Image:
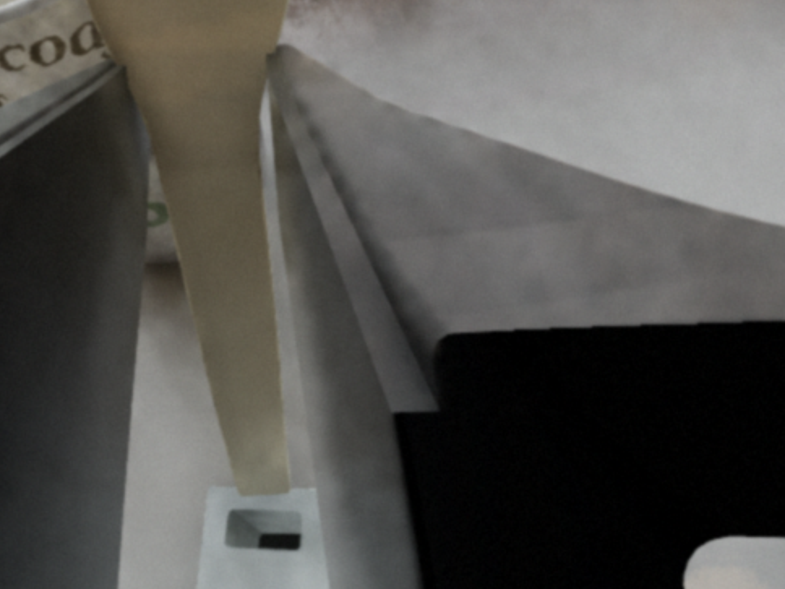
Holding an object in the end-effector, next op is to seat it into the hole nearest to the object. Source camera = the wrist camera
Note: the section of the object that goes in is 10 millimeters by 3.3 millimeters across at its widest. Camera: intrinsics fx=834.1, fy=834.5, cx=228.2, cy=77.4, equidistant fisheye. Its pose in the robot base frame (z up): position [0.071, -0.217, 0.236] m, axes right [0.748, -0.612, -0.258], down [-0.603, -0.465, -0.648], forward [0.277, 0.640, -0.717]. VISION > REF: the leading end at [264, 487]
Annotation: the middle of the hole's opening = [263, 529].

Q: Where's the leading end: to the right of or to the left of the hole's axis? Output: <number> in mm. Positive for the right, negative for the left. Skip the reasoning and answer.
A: 2.1
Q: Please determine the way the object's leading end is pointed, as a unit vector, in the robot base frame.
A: [-0.22, -0.03, -0.97]
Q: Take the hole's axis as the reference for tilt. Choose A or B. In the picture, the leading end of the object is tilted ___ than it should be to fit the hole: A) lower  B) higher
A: A
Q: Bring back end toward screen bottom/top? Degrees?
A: Toward screen bottom, 9.4°
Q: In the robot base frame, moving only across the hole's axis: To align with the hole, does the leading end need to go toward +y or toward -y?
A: -y
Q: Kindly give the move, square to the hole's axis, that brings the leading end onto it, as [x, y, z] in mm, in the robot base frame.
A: [-5.7, -3.7, 0.0]
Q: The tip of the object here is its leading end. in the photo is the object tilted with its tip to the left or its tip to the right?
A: left
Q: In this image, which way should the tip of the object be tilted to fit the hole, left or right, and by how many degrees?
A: Right, 8.8 degrees
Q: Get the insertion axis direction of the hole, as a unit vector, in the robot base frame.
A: [0.00, 0.00, -1.00]
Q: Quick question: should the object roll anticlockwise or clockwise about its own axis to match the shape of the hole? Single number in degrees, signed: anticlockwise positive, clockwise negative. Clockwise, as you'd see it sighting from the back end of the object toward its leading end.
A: -8.5
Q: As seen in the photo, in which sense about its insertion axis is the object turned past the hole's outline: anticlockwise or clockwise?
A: anticlockwise
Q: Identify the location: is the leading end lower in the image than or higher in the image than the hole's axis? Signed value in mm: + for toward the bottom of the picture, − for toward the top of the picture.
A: -6.4
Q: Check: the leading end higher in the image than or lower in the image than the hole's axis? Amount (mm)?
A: 6.4 mm higher
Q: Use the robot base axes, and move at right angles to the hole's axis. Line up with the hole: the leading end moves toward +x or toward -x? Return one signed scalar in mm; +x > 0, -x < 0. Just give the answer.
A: -5.7
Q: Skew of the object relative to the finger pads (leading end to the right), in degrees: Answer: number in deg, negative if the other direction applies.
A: 0.6
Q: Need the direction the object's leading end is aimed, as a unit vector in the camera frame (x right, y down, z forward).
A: [0.10, 0.78, 0.62]
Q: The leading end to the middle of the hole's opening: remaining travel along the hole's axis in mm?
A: 7.6 mm
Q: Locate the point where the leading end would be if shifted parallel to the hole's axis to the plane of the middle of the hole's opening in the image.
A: [273, 496]
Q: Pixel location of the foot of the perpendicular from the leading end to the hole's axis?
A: [253, 521]
